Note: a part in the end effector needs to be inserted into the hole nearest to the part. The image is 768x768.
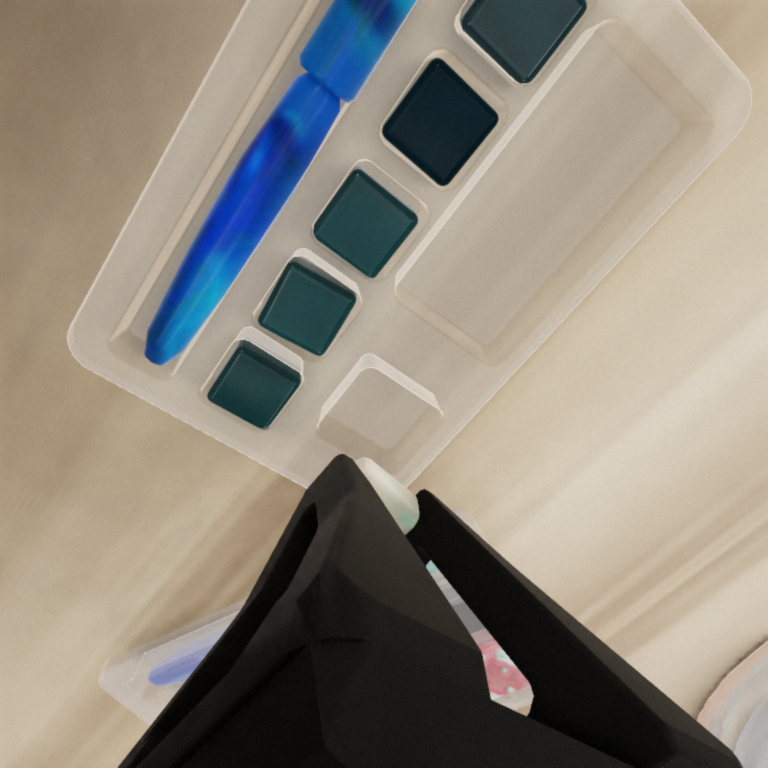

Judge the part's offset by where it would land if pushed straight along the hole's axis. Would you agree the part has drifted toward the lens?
No

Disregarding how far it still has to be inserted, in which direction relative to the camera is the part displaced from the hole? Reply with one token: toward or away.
away

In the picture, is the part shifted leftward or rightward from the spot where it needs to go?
It's shifted leftward.

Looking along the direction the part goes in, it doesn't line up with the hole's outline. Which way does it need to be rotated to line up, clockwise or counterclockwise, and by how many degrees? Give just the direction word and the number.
counterclockwise 9
